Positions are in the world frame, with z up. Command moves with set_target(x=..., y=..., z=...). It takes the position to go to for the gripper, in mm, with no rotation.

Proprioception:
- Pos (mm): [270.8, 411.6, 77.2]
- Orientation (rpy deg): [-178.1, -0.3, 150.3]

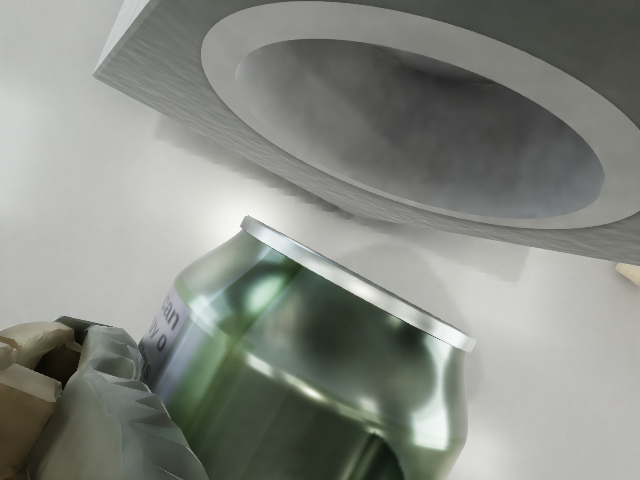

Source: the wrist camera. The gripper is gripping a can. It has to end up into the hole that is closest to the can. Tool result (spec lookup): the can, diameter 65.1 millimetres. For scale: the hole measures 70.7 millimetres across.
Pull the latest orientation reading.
[-178.1, -0.3, 150.3]

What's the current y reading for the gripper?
411.6
